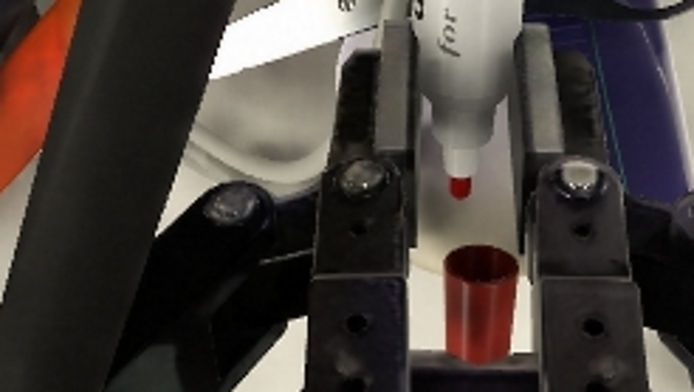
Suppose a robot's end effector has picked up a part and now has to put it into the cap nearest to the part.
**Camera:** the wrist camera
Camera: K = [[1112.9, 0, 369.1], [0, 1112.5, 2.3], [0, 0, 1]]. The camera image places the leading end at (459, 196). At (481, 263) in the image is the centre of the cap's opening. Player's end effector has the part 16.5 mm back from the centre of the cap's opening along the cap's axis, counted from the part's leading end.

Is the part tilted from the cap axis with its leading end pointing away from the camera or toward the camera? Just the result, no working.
away

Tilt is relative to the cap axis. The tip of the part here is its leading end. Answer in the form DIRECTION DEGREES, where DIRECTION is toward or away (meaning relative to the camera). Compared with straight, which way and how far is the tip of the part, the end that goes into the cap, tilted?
away 7

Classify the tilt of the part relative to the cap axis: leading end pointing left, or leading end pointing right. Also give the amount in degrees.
0°

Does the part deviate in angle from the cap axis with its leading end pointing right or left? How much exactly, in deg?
0°

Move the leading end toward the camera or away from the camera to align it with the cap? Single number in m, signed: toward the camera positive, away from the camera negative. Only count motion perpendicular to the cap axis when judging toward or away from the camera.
-0.0039

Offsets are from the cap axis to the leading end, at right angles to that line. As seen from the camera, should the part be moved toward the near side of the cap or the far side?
far
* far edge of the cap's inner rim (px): (481, 246)
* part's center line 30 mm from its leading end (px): (465, 56)
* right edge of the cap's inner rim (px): (513, 265)
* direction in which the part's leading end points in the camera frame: [0.00, 0.90, 0.43]
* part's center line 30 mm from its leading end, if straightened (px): (465, 48)
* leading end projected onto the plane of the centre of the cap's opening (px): (457, 272)
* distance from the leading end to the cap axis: 0.0061 m
